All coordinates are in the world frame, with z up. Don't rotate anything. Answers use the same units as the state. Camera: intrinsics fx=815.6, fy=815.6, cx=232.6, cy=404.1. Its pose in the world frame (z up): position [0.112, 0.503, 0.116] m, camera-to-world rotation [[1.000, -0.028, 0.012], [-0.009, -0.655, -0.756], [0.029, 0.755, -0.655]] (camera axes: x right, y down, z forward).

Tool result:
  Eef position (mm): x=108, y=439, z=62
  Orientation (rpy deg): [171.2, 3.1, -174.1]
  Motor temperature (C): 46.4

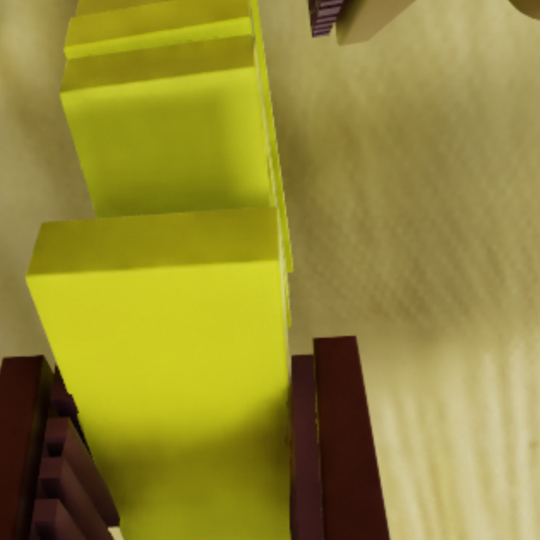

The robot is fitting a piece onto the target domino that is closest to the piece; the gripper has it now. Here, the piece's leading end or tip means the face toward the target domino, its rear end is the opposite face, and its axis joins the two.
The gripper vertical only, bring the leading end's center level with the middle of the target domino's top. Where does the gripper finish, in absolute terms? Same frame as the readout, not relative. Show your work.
Now at x=108, y=439, z=62
Move by x=0, y=0, z=-22
x: 108 + 0 = 108
y: 439 + 0 = 439
z: 62 - 22 = 40
Answer: x=108, y=439, z=40
